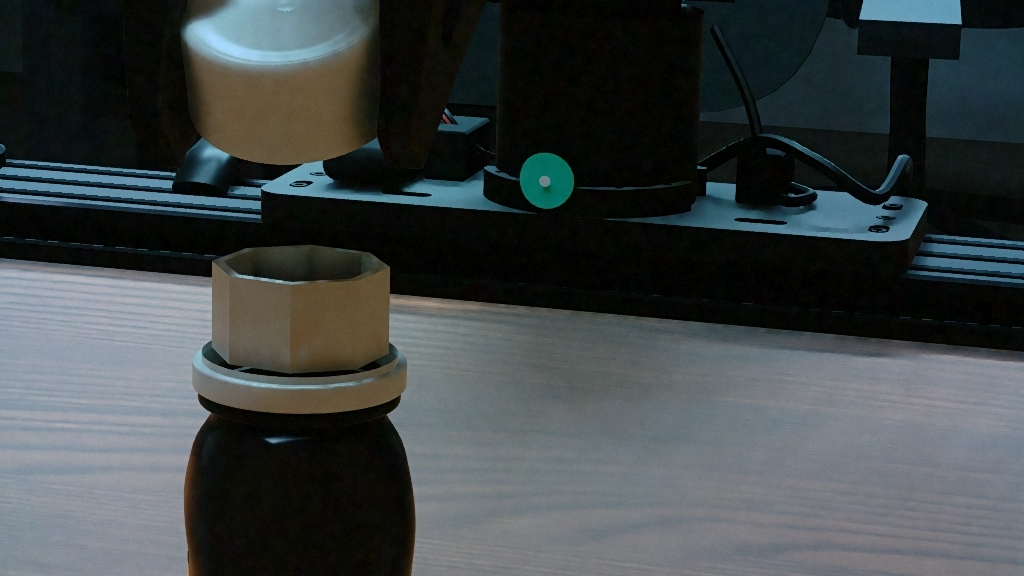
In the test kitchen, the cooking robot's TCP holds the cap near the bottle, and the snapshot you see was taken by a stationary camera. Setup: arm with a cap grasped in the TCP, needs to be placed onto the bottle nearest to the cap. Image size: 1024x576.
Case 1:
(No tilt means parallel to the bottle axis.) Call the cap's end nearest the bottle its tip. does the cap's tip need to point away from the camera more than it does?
no
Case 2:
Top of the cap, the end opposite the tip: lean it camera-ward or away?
Away
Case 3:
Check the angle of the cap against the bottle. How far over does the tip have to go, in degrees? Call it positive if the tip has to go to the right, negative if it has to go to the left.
-6°
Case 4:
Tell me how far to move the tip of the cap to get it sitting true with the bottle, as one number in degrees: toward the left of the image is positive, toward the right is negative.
6°
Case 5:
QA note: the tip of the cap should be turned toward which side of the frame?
Left
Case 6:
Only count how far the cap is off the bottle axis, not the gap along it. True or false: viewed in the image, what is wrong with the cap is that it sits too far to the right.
False
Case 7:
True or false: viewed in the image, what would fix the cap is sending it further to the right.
True
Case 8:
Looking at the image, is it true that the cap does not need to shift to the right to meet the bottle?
No
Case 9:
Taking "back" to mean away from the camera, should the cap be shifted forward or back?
forward
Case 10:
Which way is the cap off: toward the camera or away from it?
Away from the camera, 5 mm.
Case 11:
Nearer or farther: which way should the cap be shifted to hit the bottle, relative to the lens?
Nearer
